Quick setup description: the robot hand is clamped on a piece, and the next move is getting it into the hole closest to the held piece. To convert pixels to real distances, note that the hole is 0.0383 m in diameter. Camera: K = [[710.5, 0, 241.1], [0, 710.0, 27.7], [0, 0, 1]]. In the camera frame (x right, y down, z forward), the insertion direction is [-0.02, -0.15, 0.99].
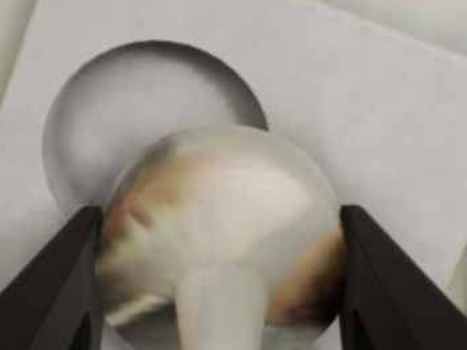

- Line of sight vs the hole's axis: 19.3 degrees
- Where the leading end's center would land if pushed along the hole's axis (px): (222,205)
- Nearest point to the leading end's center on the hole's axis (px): (152,167)
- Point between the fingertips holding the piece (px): (222,235)
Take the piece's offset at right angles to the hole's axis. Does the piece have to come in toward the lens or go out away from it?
in
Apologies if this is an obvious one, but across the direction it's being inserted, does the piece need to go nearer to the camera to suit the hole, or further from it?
nearer
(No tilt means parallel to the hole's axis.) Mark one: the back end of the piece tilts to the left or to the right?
right
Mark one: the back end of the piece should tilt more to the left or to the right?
left
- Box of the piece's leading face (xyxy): [105, 122, 337, 309]
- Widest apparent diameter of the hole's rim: 230 px
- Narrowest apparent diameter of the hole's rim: 219 px
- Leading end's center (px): (222,221)
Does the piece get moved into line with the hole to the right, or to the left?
left
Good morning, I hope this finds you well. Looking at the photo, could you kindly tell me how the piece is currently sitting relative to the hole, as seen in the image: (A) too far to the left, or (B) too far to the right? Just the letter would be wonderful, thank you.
B
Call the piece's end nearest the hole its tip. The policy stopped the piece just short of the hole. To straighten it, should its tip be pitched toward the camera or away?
Its tip should be pitched away from the camera.
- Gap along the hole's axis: 0.68 cm
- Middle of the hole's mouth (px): (156,153)
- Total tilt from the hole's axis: 14.6 degrees
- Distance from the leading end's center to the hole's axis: 1.43 cm
